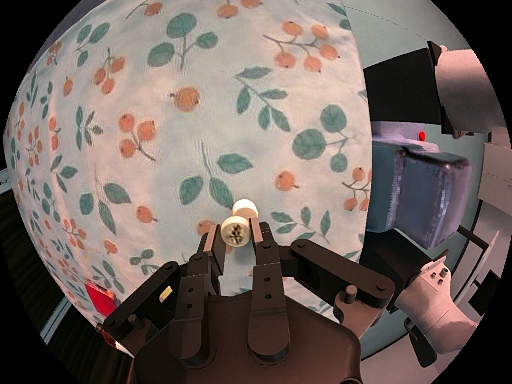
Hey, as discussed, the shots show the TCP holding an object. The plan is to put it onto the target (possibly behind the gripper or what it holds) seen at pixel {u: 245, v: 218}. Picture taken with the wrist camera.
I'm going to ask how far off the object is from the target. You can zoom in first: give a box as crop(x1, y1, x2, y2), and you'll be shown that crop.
crop(210, 170, 310, 270)
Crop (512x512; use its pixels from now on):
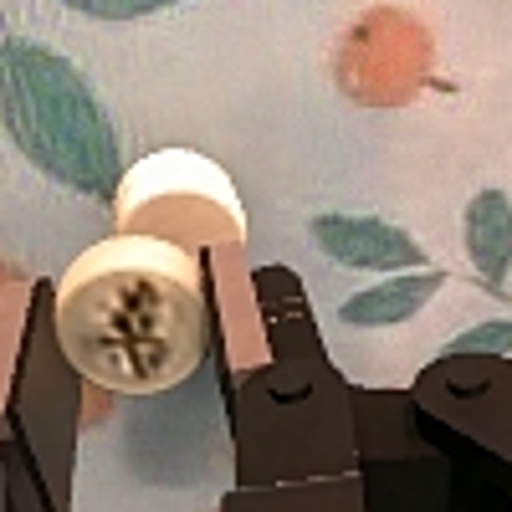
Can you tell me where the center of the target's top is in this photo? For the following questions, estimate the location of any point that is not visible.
(180, 246)
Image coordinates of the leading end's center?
(135, 301)
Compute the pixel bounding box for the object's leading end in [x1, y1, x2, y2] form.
[60, 232, 211, 364]
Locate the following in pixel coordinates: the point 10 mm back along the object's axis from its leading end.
(134, 333)
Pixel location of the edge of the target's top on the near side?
(180, 186)
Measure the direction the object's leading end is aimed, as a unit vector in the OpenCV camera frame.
[-0.08, -0.29, 0.95]
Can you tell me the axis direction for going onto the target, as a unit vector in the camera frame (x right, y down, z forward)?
[-0.09, -0.32, 0.94]
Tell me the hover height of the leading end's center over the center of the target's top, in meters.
0.0232 m
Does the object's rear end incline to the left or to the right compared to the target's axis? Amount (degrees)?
0°
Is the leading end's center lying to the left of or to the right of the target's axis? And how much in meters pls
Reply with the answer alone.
left, 0.0078 m
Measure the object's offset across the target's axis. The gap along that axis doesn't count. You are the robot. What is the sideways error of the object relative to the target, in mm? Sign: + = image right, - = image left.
-7.8 mm
